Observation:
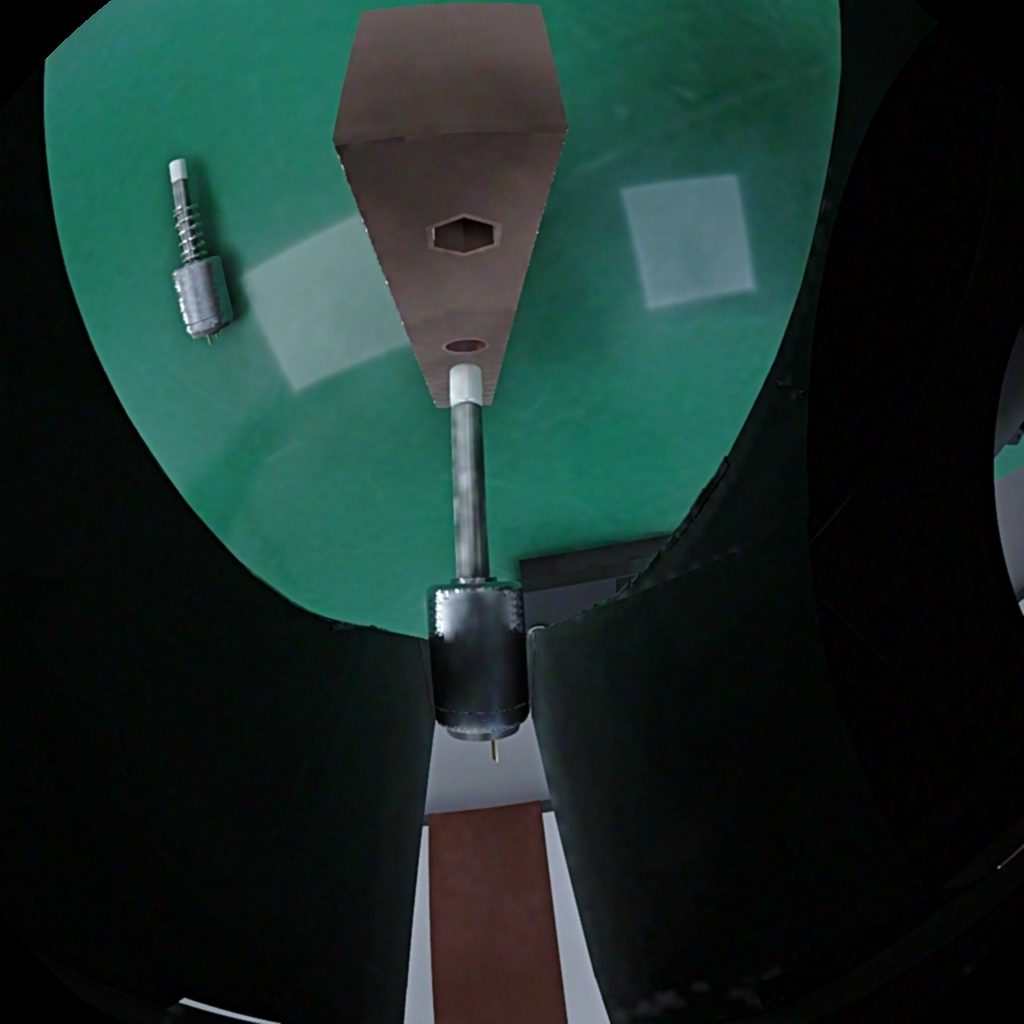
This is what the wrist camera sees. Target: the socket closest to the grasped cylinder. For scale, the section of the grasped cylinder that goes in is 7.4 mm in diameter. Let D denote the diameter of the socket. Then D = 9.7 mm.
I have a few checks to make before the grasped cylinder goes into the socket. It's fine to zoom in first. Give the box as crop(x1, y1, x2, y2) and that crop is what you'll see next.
crop(360, 310, 550, 500)
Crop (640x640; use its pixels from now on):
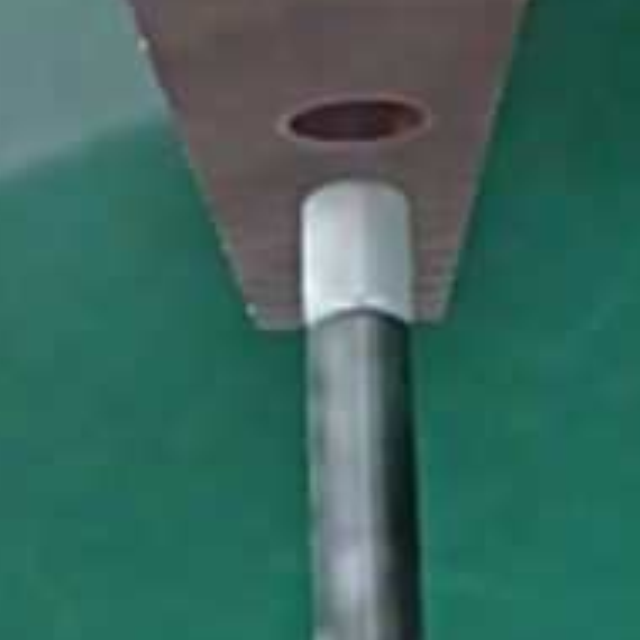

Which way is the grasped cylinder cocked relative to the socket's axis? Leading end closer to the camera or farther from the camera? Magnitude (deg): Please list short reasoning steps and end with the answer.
If it were straight, the grasped cylinder would be seen about 75° from end-on
It's seen about 63° from end-on
Its rear end leans 75 - 63 = 12° closer to the camera, so its leading end points farther from the camera
So: Farther, 12°

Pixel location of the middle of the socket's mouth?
(356, 121)

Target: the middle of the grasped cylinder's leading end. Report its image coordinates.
(355, 199)

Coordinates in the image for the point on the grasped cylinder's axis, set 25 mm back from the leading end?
(366, 537)

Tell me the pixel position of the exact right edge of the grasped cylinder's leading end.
(407, 197)

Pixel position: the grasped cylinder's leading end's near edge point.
(354, 175)

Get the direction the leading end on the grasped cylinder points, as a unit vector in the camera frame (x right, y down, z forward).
[-0.06, -0.99, 0.15]

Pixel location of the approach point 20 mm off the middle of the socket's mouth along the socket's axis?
(371, 393)

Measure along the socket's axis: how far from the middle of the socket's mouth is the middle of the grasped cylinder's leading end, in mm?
5.8 mm

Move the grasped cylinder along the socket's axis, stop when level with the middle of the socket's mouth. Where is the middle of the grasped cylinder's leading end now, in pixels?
(351, 123)

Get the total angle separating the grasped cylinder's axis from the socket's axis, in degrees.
12°
